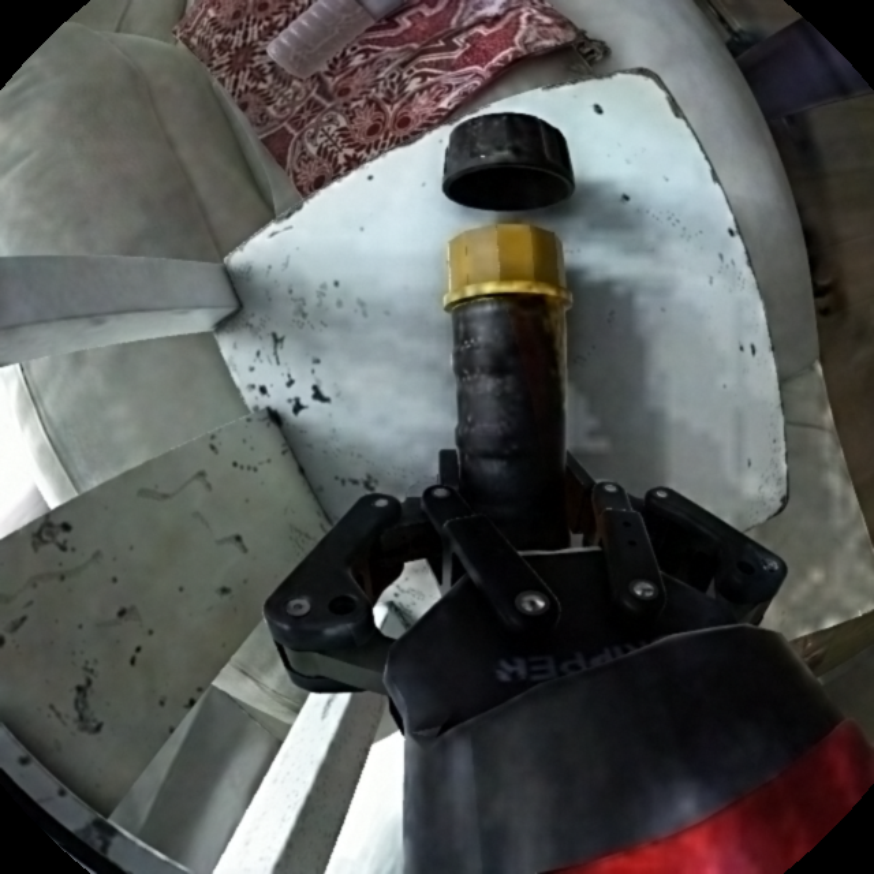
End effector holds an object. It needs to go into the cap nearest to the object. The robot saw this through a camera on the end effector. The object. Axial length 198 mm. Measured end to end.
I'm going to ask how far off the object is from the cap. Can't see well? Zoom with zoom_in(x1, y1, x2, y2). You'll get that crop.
zoom_in(240, 90, 780, 630)
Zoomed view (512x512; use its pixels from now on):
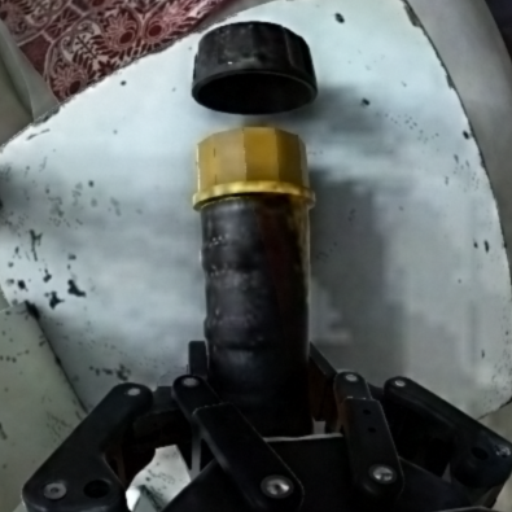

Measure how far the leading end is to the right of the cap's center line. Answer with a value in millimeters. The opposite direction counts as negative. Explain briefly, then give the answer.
Leading end at (250, 148), cap at (254, 96)
Gap along the axis ≈ 22.1 mm
Pushed straight in, it lands at (248, 101)
Its miss has a component of 6.2 px left
Scale that way ≈ 2.38 px/mm
Offset = 6.2 / 2.38 = 2.6 mm
So: -2.6

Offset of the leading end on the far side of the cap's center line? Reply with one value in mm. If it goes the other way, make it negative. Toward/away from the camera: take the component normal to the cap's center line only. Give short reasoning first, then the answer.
Leading end at (250, 148), cap at (254, 96)
Gap along the axis ≈ 22.1 mm
Pushed straight in, it lands at (248, 101)
Its miss has a component of 4.9 px to the far side
Scale that way ≈ 0.82 px/mm
Offset = 4.9 / 0.82 = 6.0 mm
So: 6.0

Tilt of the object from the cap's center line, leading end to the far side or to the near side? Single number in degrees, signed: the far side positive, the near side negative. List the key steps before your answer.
If it were straight, the object would be seen about 76° from end-on
It's seen about 69° from end-on
Its tail end leans 76 - 69 = 7° to the near side, so its leading end points to the far side
So: 7

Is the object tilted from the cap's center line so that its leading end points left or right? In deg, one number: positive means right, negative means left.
-2

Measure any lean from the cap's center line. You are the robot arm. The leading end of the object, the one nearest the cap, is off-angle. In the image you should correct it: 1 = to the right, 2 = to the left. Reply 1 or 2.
1

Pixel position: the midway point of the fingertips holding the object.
(249, 358)

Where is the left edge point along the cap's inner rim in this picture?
(197, 98)

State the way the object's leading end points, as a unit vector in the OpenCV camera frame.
[-0.04, -0.99, -0.12]

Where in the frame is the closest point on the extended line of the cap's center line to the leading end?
(256, 145)

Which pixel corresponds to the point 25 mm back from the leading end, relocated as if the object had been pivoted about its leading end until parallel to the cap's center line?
(251, 205)
